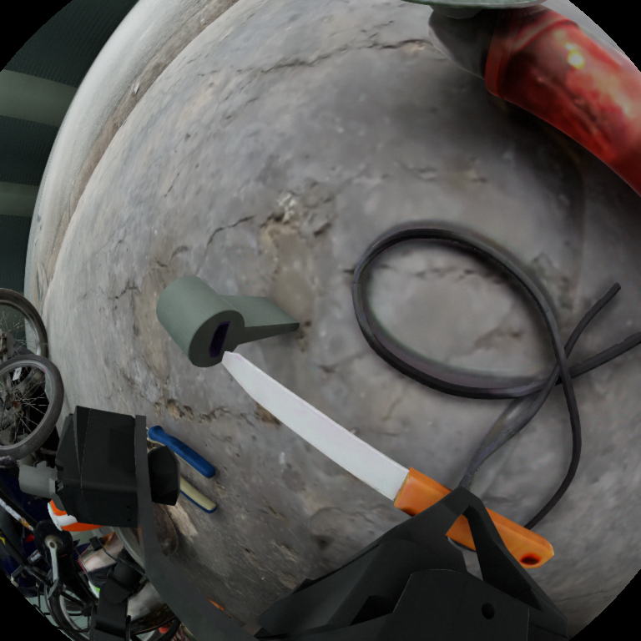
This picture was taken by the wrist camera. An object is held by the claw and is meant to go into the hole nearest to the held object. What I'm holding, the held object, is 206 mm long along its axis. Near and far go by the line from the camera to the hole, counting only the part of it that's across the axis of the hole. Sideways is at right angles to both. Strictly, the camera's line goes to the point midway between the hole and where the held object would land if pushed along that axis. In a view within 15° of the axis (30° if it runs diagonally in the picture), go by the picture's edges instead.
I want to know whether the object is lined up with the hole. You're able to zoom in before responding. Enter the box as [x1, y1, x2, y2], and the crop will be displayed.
[150, 300, 280, 430]
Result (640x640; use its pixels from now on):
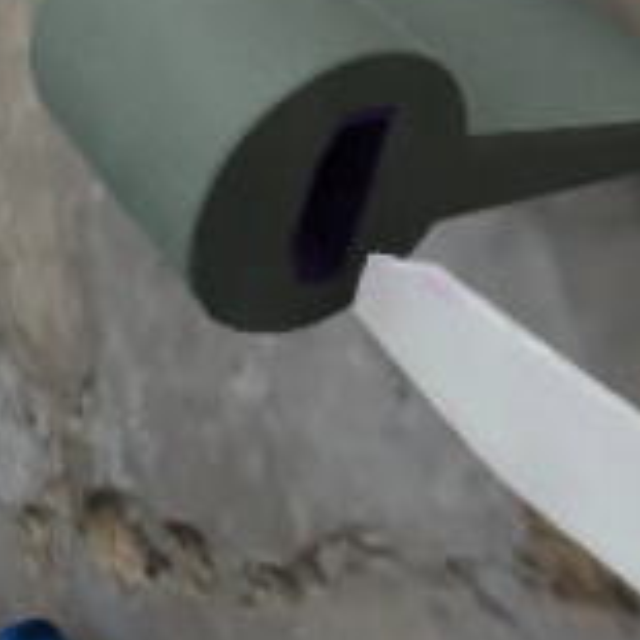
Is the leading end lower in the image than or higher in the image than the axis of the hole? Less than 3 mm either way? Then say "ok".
Lower
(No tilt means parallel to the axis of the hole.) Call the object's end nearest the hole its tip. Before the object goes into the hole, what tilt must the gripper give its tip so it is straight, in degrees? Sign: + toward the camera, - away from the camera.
-5°
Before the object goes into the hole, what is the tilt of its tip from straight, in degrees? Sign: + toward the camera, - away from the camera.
+5°
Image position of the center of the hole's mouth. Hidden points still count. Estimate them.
(336, 200)
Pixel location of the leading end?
(362, 279)
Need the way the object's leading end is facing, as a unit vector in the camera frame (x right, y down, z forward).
[-0.81, -0.52, 0.29]
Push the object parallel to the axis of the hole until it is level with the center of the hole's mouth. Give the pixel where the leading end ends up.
(313, 229)
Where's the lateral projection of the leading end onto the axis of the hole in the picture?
(386, 249)
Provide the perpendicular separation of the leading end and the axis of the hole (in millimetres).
3.9
